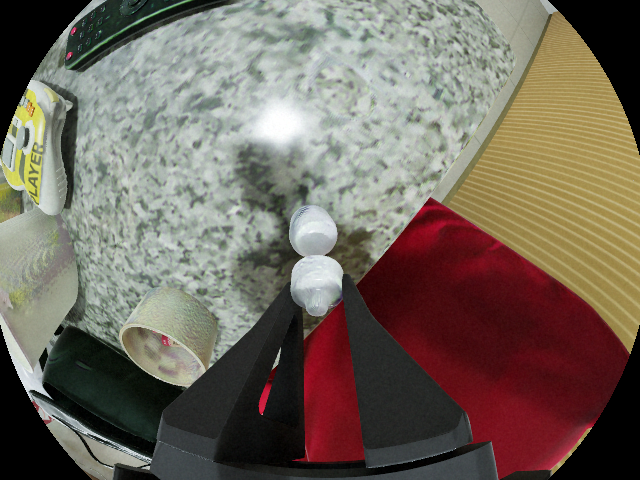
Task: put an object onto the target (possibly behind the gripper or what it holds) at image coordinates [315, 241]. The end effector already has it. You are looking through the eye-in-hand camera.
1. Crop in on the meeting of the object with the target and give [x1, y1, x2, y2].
[240, 210, 390, 360]
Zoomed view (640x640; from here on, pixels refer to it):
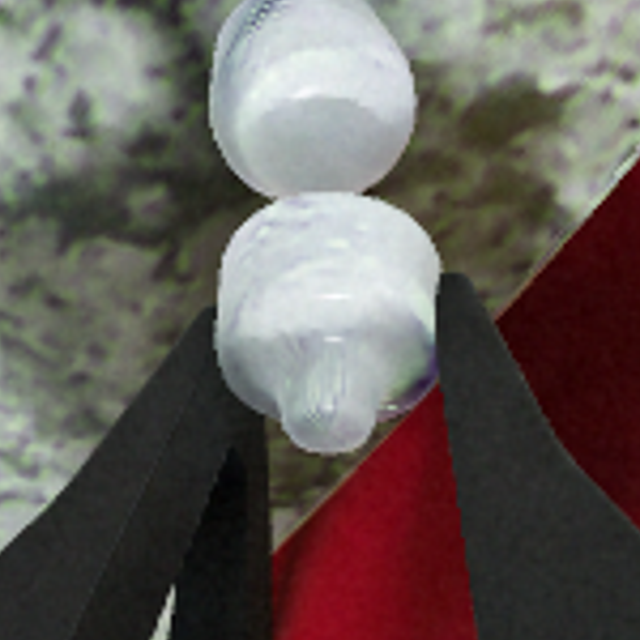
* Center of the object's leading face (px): [331, 270]
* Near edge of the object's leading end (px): [308, 188]
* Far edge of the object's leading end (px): [352, 341]
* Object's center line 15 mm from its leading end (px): [329, 382]
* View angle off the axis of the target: 25°
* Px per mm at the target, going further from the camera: 6.8
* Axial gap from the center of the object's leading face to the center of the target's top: 32 mm
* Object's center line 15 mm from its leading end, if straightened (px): [350, 357]
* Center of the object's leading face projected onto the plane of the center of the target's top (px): [304, 141]
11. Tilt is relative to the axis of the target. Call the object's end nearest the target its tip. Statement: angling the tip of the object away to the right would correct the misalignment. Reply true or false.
false
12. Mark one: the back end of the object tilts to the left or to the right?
left
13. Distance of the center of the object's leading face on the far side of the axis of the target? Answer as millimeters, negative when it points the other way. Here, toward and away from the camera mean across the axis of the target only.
0
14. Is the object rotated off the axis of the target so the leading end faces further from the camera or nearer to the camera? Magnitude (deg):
10° nearer
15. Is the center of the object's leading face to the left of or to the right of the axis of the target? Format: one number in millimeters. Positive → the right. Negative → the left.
-2
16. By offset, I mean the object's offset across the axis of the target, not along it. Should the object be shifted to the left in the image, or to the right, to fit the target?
It should be shifted to the right.
